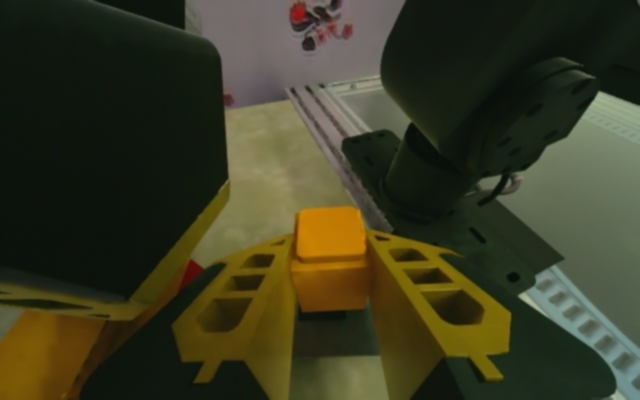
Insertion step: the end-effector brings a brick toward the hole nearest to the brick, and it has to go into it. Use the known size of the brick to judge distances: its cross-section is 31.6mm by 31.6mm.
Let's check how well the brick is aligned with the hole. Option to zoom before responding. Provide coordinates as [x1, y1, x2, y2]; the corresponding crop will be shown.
[270, 200, 400, 330]
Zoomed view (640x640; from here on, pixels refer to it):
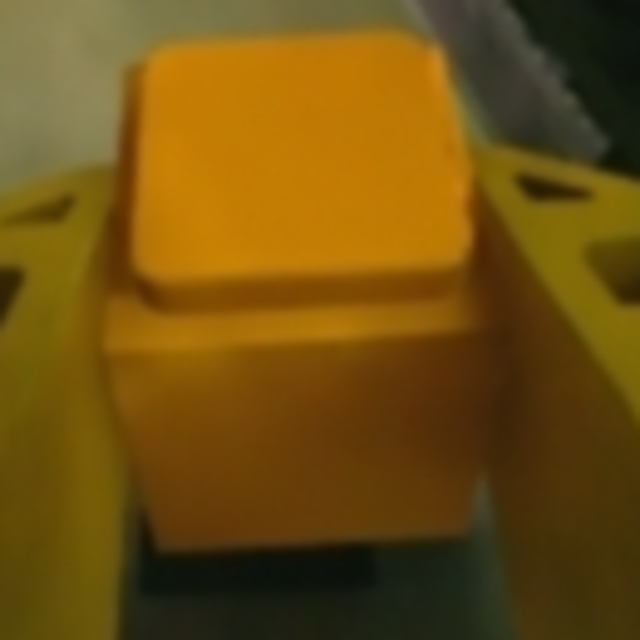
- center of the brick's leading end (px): (300, 395)
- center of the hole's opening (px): (260, 439)
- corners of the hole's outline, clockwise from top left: (134, 312), (376, 307), (407, 586), (123, 595)
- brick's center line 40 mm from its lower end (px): (292, 164)
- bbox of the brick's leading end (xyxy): [156, 268, 468, 553]
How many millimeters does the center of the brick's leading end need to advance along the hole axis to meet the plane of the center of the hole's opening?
Unclear from nearly end-on: probably 11 to 26 mm. A look from the side would help.
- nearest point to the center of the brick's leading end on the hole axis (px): (264, 410)
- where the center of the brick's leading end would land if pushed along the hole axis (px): (293, 425)
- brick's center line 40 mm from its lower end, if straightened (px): (335, 256)
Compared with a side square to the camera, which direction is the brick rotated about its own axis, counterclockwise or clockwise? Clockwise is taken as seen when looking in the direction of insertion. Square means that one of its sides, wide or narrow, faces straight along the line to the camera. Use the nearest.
counterclockwise
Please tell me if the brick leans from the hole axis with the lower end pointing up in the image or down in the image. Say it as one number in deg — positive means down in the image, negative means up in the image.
12.7
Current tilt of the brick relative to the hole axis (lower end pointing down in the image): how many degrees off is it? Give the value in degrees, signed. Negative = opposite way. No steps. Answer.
12.7
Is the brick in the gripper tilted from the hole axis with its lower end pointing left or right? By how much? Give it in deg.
right, 4.5°
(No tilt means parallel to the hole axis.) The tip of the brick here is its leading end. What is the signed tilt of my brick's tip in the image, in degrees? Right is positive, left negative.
4.5°
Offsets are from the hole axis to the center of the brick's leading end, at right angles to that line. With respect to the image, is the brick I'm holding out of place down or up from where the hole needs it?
up
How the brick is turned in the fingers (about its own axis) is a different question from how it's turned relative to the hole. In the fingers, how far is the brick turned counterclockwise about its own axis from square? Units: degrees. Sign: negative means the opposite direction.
0.8
